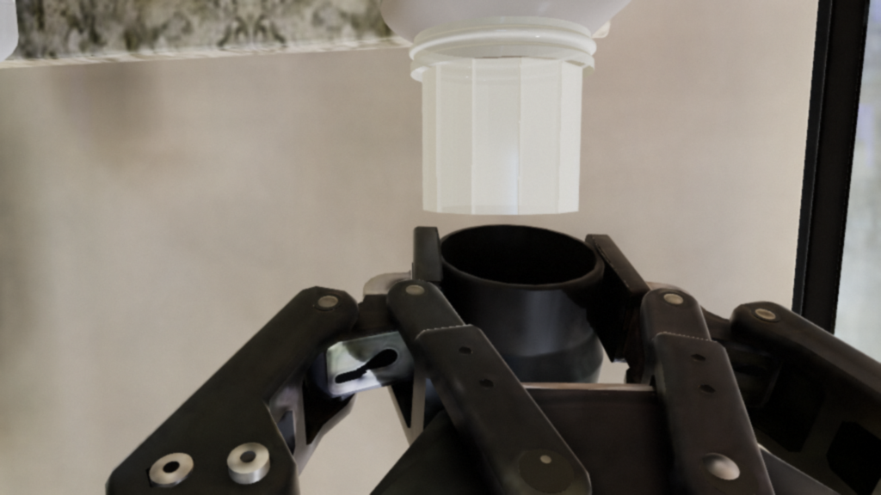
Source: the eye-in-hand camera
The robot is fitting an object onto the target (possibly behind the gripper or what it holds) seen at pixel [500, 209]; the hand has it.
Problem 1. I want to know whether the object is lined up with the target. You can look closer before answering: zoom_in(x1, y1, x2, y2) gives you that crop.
zoom_in(400, 70, 760, 430)
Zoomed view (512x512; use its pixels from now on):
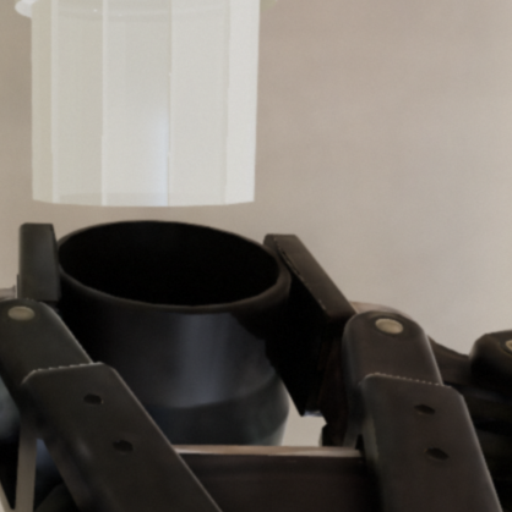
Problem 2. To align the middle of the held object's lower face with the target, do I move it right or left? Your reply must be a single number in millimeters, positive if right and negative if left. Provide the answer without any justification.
-4.8
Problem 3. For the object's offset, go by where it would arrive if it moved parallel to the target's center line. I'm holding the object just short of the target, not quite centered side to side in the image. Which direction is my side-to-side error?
Rightward.
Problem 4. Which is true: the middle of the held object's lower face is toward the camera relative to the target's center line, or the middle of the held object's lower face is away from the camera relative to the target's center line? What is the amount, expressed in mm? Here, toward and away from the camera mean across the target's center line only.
Hard to tell from this view: probably between 3.0 mm toward and 12.0 mm away. A closer look or another angle would help.
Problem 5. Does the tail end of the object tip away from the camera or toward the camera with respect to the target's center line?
away
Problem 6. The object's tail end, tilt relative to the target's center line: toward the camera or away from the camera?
away
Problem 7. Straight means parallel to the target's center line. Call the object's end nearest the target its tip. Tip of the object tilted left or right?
Right
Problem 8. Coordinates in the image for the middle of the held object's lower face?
[166, 257]
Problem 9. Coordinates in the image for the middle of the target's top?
[142, 198]
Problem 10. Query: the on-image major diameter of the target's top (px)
220 px
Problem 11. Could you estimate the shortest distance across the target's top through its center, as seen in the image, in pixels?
14 px
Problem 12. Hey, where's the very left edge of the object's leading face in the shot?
[46, 250]
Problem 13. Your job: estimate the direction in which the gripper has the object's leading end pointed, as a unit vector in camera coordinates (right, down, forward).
[0.02, -0.93, -0.37]
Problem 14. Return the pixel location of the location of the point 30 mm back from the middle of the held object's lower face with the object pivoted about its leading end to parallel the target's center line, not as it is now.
[163, 406]
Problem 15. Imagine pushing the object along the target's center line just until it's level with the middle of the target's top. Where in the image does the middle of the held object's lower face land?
[168, 198]
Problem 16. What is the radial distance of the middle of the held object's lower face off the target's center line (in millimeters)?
5.7 mm
